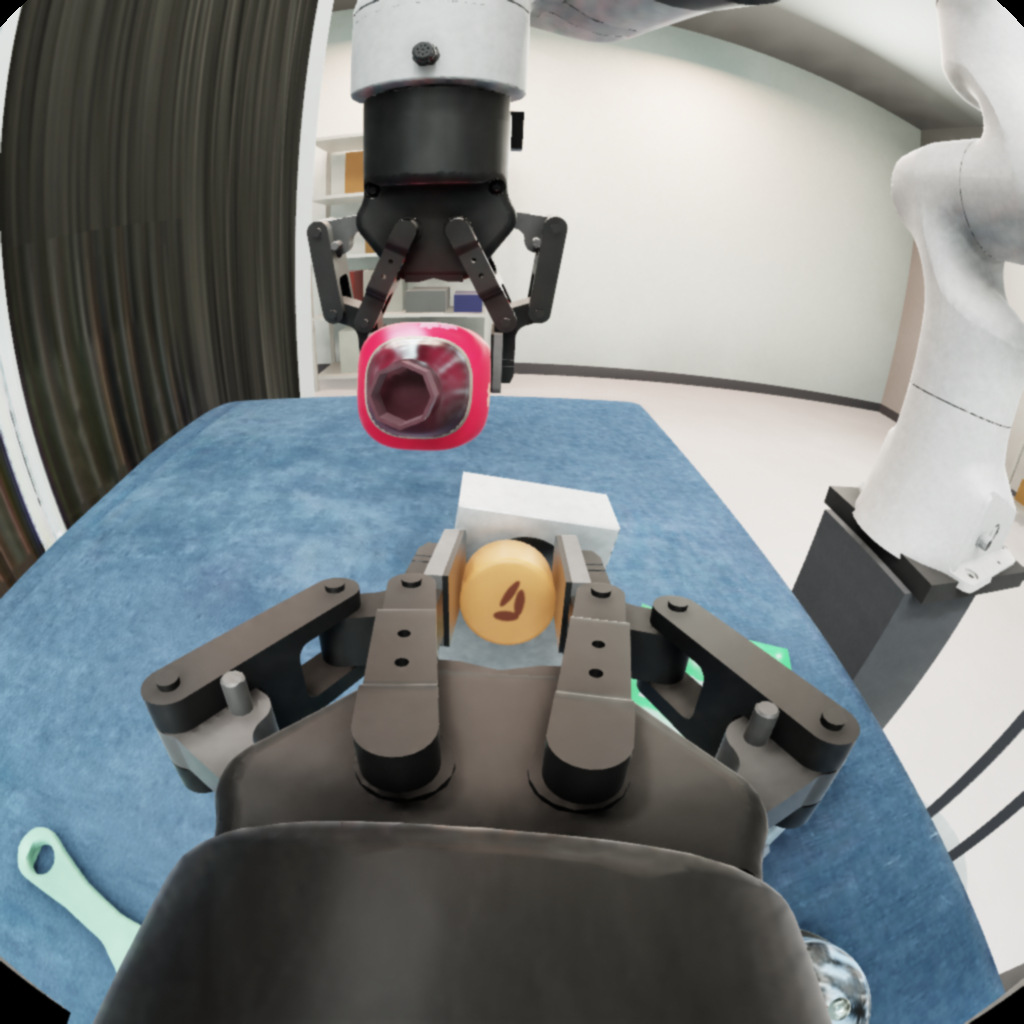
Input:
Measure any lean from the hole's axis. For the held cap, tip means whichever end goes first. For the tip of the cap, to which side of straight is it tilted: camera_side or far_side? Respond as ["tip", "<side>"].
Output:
["tip", "far_side"]
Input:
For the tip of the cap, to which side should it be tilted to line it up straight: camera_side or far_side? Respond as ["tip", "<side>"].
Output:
["tip", "camera_side"]
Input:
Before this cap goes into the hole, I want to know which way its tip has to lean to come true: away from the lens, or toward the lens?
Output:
Toward the lens
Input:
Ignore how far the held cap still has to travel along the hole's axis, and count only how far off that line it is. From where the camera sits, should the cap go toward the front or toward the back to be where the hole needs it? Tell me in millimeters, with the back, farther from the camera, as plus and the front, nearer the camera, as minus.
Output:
+2.2 mm
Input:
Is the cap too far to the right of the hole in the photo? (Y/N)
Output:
N
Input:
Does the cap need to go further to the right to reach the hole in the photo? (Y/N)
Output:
Y
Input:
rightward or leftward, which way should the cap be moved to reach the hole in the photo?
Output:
rightward
